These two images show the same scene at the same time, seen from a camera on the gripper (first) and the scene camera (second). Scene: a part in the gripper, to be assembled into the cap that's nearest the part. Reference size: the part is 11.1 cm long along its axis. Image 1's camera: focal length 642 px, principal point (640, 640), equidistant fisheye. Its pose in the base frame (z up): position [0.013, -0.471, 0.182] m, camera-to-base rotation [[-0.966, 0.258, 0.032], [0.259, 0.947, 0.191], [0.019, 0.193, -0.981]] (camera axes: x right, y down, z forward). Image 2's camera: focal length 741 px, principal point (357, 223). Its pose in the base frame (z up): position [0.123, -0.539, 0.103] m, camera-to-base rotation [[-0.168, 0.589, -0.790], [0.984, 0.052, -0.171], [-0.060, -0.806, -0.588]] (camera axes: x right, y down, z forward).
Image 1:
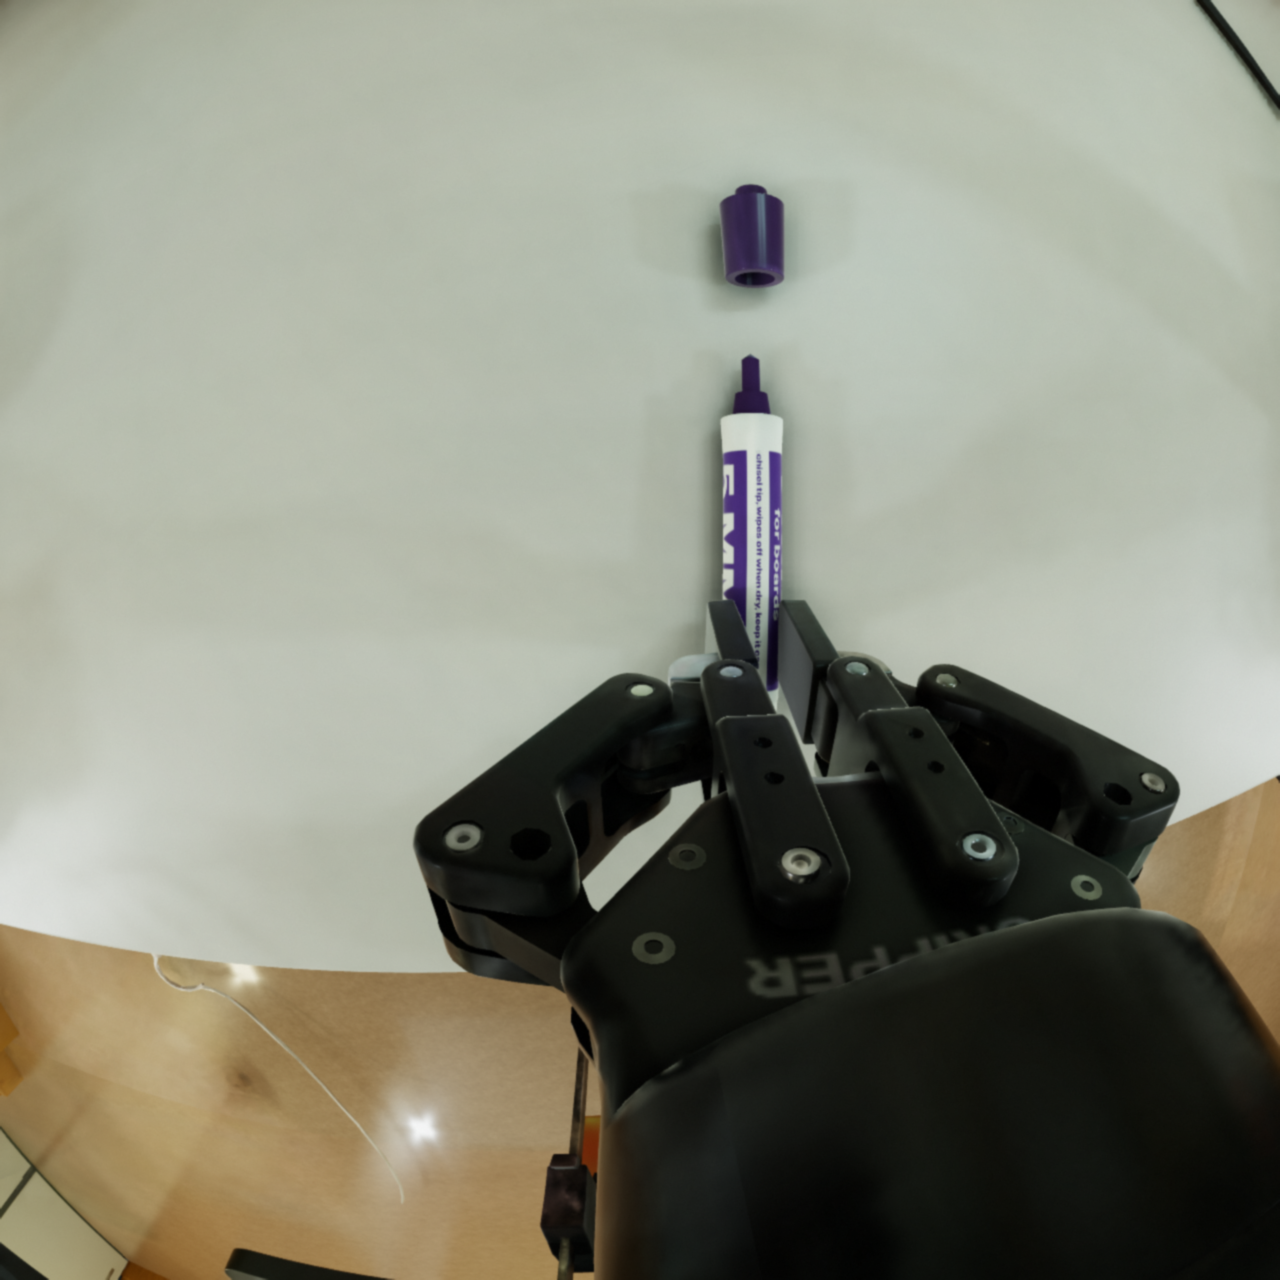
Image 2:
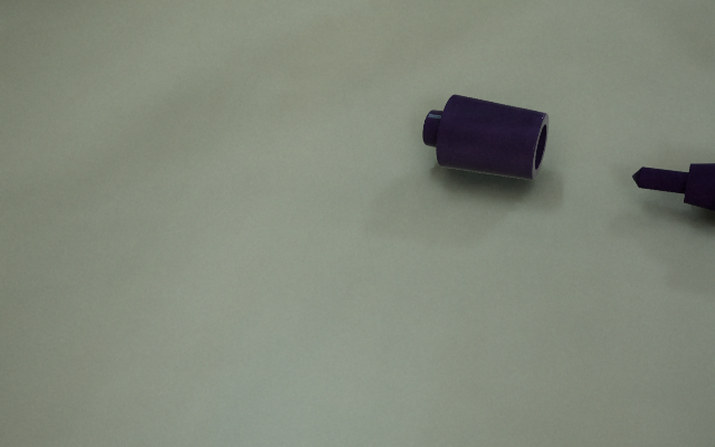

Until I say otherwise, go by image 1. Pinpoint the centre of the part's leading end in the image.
(750, 353)
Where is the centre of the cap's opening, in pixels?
(754, 279)
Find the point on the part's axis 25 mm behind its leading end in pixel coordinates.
(752, 440)
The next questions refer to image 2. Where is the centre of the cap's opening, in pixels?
(540, 147)
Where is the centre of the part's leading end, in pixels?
(631, 176)
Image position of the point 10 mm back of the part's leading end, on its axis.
(677, 182)
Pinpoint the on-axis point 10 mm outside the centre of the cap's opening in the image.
(582, 154)
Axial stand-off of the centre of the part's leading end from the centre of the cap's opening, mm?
21.9 mm
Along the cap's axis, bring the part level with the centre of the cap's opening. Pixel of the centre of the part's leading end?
(538, 159)
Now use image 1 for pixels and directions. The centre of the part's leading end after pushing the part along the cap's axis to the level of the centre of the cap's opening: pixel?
(748, 281)
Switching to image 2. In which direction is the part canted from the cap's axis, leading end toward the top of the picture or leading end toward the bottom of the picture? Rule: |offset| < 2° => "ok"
Down
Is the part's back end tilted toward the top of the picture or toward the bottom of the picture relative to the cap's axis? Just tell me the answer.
Up
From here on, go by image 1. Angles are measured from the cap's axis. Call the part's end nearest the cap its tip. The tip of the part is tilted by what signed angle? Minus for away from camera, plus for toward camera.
-4°
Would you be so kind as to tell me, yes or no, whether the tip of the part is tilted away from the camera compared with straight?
Yes
